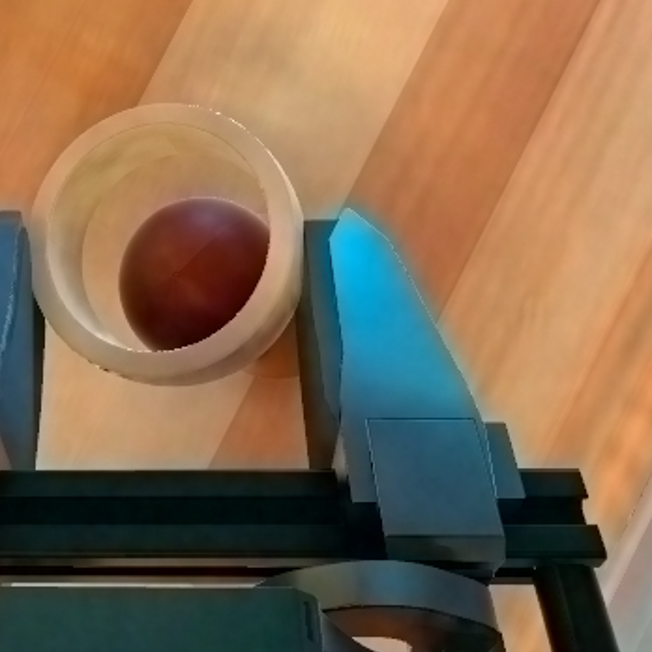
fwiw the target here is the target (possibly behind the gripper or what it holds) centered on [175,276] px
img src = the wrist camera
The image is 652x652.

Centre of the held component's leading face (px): [180, 254]
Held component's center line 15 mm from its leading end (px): [155, 233]
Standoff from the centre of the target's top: 3.8 mm
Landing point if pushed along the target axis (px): [187, 255]
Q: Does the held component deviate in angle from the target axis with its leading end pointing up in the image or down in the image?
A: Down
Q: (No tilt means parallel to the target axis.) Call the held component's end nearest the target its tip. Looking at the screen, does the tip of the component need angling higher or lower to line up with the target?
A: Higher
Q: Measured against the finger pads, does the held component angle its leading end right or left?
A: Right
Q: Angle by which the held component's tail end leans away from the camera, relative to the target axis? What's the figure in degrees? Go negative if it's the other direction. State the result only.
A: -3
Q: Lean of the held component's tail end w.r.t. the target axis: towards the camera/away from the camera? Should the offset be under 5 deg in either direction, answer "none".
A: none
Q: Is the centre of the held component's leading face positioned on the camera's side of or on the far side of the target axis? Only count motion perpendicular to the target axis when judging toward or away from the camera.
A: Camera's side
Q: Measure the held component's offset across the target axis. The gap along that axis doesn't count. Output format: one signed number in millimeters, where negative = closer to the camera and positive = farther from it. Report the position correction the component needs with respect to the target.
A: 1.4
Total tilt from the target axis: 8 deg
